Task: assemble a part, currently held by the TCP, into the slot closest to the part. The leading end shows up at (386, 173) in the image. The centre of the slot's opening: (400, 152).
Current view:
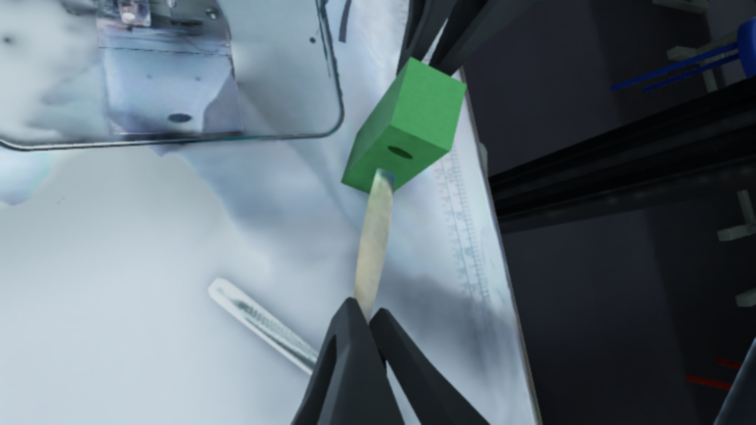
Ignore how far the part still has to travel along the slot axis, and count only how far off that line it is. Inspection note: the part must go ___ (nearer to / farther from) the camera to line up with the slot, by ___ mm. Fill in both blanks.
Nearer to, 4.5 mm

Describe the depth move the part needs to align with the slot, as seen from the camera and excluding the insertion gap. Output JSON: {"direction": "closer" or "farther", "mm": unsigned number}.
{"direction": "closer", "mm": 4.5}

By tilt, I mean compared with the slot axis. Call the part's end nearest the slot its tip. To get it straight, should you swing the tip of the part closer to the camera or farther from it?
closer

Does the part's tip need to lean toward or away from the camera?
It needs to lean toward the camera.

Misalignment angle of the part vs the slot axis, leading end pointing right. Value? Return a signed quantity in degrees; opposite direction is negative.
-5
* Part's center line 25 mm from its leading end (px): (378, 218)
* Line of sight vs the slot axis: 63°
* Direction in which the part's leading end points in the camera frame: [0.15, -0.85, 0.50]
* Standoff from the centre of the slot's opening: 10.1 mm
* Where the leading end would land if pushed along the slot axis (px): (391, 154)
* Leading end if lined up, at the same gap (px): (394, 171)
